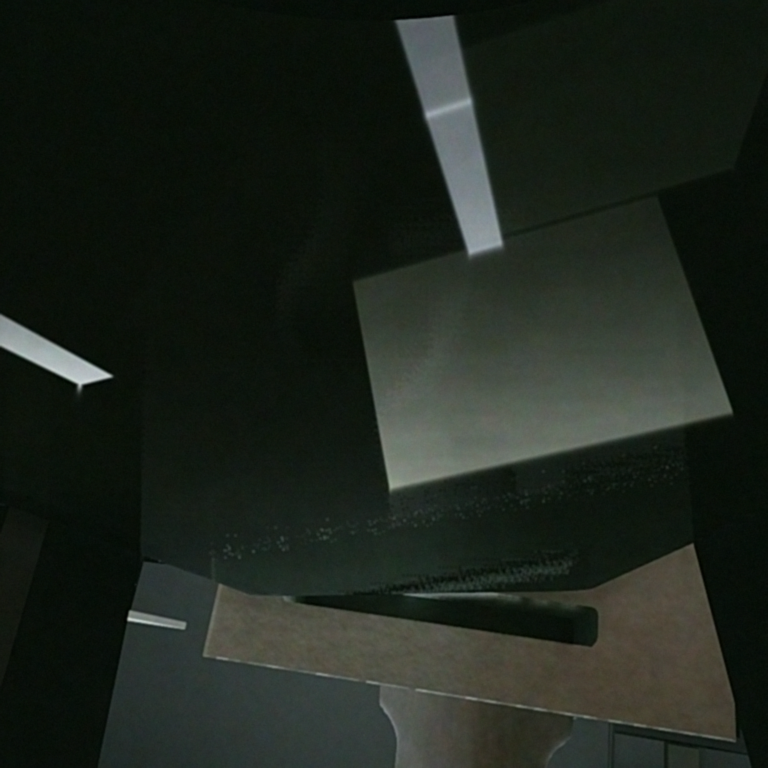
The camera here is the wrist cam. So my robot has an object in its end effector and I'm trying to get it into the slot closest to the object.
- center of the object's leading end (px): x=420, y=576
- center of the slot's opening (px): x=436, y=604
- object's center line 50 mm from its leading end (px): x=414, y=543
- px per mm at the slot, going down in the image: 4.2
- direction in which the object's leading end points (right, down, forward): [0.07, 0.36, 0.93]
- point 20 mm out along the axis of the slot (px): x=437, y=594
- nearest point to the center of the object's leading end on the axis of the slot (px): x=437, y=595
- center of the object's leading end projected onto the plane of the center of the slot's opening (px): x=421, y=587

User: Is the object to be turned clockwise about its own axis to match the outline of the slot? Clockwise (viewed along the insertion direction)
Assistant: yes

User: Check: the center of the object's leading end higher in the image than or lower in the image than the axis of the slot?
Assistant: higher

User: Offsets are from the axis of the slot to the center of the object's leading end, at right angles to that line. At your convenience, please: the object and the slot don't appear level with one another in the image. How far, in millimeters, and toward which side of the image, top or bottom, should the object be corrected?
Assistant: Toward the bottom, 4.1 mm

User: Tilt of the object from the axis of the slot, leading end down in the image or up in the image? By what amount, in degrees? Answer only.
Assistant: up, 2°

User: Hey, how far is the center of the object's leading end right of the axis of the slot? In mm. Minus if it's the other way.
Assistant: -3.7

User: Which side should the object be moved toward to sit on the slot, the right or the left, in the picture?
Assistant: right
